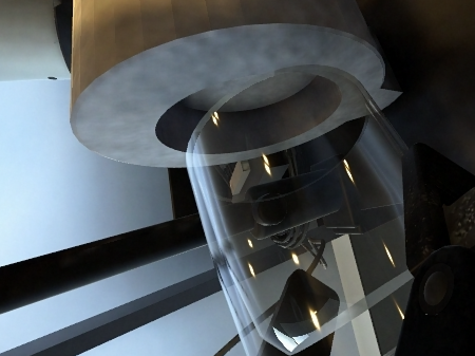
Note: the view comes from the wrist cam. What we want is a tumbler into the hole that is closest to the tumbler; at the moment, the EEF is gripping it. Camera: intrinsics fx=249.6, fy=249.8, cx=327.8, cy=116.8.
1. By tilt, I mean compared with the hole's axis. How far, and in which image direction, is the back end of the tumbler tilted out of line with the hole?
7° to the right
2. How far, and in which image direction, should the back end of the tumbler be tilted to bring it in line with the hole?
7° to the left
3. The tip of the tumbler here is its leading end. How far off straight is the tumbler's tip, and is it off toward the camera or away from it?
23°, away from the camera
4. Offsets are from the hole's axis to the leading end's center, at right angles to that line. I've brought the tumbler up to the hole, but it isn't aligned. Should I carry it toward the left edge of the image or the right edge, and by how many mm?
The left edge, 10.3 mm
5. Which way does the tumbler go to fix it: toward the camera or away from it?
Away from the camera, 6.4 mm.
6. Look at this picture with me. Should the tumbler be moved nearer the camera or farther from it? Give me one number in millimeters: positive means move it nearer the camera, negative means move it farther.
-6.4 mm
